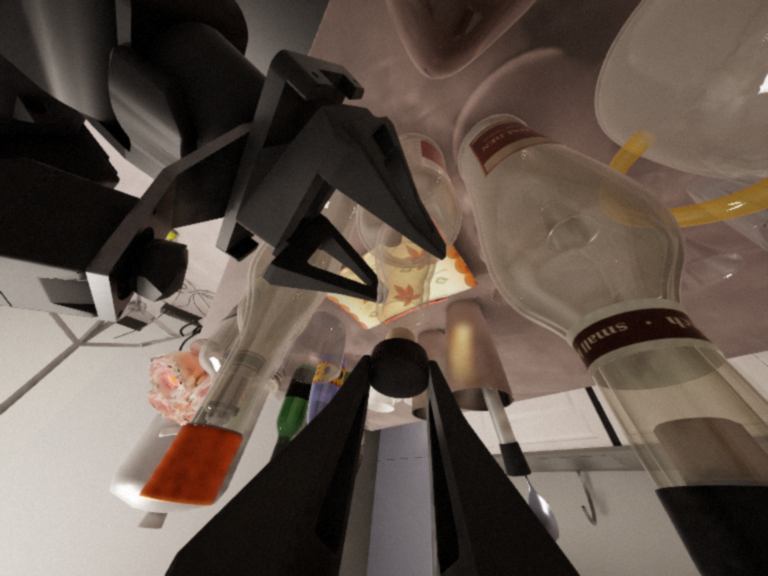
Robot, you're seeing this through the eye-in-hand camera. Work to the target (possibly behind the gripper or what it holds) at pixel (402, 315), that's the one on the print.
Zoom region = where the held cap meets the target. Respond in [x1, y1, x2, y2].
[330, 260, 480, 410]
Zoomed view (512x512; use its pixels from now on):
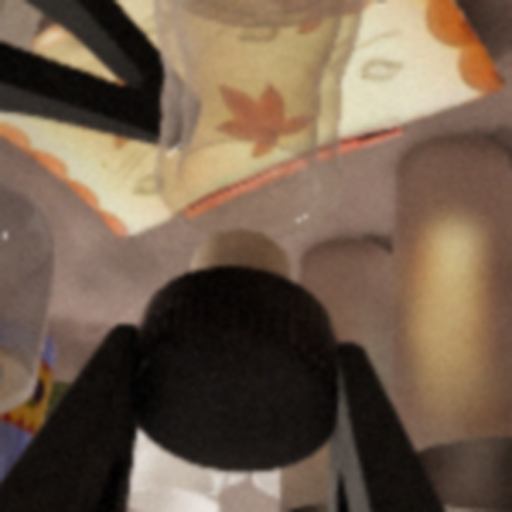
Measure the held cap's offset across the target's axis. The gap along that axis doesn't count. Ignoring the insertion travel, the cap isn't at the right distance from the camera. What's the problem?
It's too far from the camera.
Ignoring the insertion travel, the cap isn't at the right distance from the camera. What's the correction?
Bring it closer to the camera.
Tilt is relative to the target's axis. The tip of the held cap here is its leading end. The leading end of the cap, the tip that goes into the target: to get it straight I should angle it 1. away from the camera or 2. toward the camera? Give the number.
2
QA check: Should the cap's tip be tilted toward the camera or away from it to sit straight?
The tip should be tilted 14° toward the camera.
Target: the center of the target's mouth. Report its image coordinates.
(246, 190)
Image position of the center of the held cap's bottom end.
(241, 262)
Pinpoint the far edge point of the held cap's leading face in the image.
(239, 297)
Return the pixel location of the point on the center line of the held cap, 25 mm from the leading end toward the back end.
(233, 396)
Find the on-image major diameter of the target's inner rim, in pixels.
143 px
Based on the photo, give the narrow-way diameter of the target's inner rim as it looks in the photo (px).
88 px
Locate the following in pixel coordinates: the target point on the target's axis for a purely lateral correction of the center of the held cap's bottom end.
(243, 237)
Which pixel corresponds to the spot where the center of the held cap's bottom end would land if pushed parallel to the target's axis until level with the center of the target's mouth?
(244, 215)
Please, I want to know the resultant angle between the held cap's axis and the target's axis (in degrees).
14°
